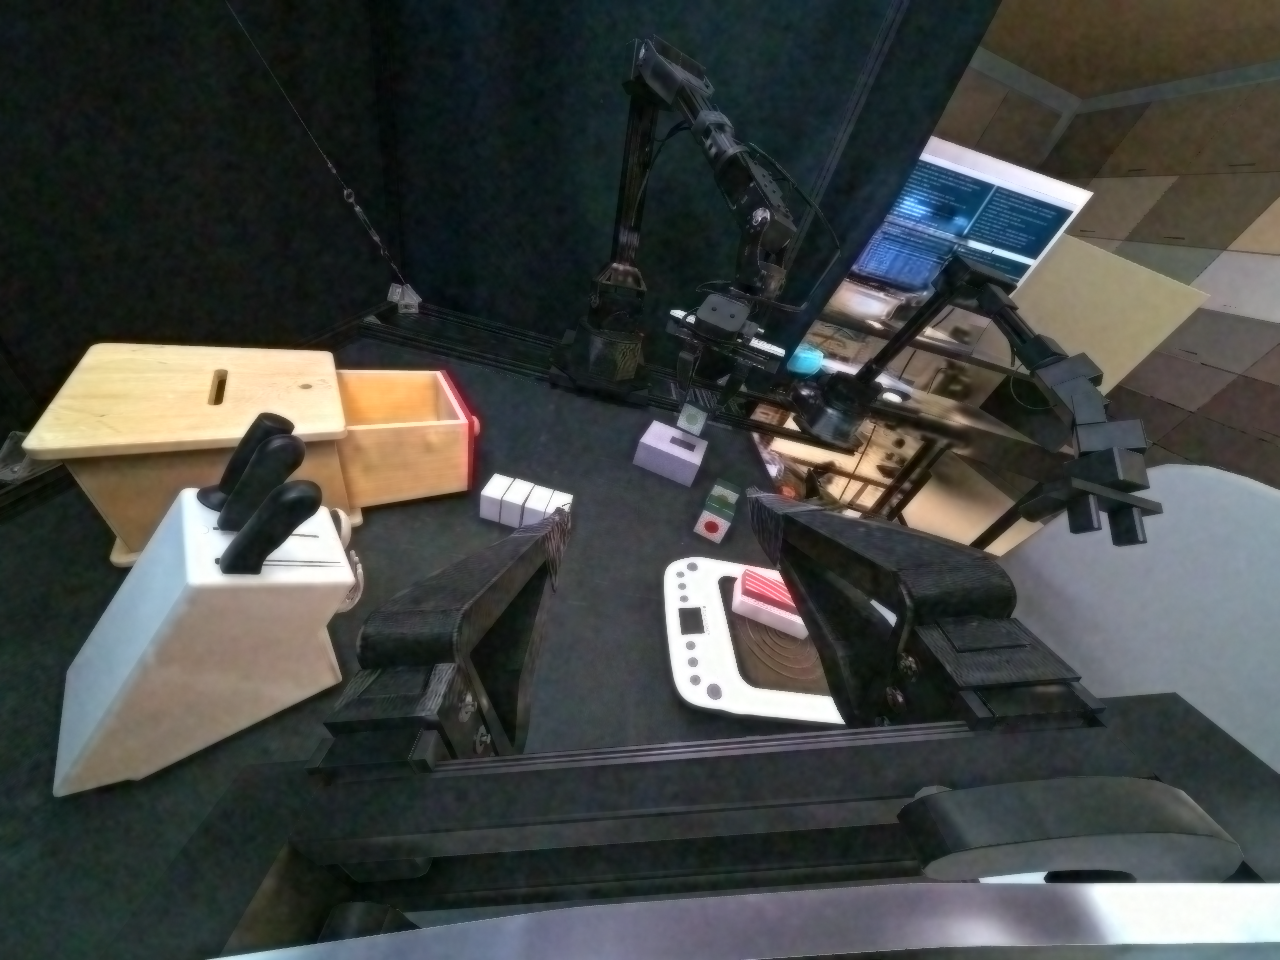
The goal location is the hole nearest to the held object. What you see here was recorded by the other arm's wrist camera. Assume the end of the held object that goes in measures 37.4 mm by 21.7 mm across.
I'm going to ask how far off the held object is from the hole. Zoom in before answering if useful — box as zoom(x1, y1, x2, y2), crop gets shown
zoom(640, 390, 740, 490)
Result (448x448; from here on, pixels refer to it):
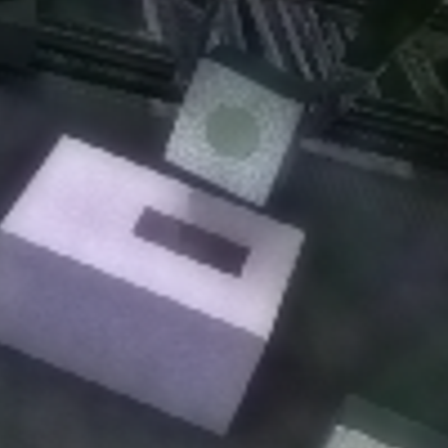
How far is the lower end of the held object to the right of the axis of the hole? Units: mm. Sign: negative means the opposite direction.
1.3
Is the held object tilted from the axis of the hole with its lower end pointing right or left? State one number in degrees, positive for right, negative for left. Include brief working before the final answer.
Lower end at (222,174)
30 mm back along its center line: (255,94)
If it were straight, that would be at (254,95)
The difference has a component of 0.0 px left
At about 3.13 px/mm, that's 0.0 / 3.13 = 0.0 mm
Its upper end leans asin(0.0 / 30) = 0° that way
Final answer: 0
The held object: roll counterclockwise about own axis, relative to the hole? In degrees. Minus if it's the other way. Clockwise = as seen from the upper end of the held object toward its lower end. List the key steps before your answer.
Across its lower end, its midline runs from (172,150) to (272,199)
Matched to the hole, that would run from (170,153) to (274,195)
So it's rolled about 9° clockwise
Final answer: -9
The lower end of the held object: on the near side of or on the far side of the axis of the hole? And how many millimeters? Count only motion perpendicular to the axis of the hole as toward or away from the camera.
Unclear from this view: probably between 10.0 mm to the near side and 4.0 mm to the far side. A closer look or another angle would help.
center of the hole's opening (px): (191,241)
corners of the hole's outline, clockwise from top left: (145,205), (250,248), (238,278), (130,234)
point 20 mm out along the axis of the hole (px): (211,191)
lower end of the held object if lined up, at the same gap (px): (220,169)
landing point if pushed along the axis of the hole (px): (192,247)
